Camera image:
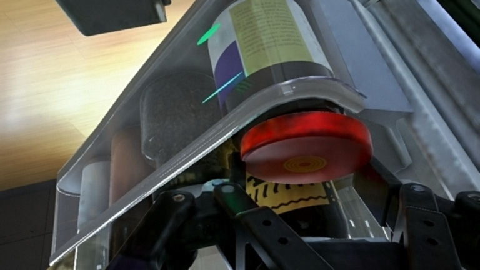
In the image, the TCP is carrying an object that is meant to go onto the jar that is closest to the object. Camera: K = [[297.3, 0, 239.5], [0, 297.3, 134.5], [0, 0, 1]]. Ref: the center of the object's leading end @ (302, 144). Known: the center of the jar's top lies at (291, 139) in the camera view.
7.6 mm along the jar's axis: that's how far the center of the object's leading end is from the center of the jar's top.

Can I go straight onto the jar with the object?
No. Tilt the object's back end 12° right, pivoting on its leading end. Move the object 0.005 m left and 0.006 m away from the camera. Then slide it straight on.

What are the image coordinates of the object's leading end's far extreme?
(309, 166)

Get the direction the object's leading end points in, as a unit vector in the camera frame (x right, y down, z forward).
[0.01, -0.88, 0.47]

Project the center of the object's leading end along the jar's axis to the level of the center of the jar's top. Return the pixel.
(298, 132)
